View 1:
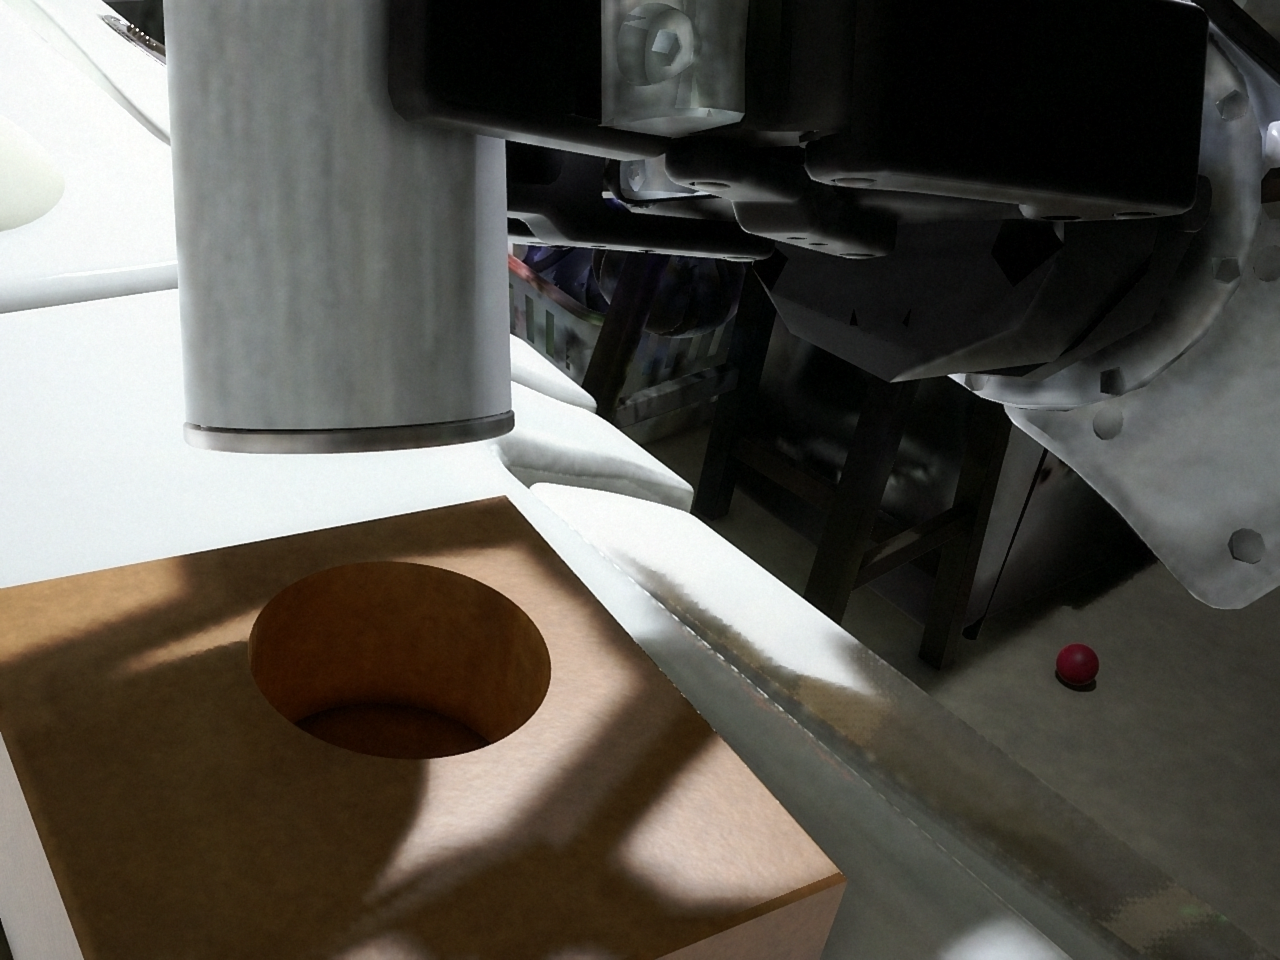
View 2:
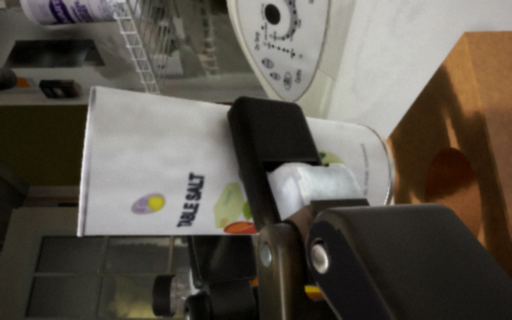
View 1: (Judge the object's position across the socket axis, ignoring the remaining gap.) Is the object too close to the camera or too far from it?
Too close
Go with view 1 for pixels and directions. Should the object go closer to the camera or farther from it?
Farther
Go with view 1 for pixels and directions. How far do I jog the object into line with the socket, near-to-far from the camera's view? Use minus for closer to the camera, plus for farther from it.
+1 mm
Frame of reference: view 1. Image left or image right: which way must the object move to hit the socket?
Image right
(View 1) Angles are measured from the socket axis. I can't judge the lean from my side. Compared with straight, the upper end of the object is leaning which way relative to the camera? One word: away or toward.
away
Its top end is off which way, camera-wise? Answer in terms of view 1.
Away from the camera.
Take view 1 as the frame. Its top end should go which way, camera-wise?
Toward the camera.
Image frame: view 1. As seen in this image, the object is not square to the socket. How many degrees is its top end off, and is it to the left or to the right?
8 degrees, to the left
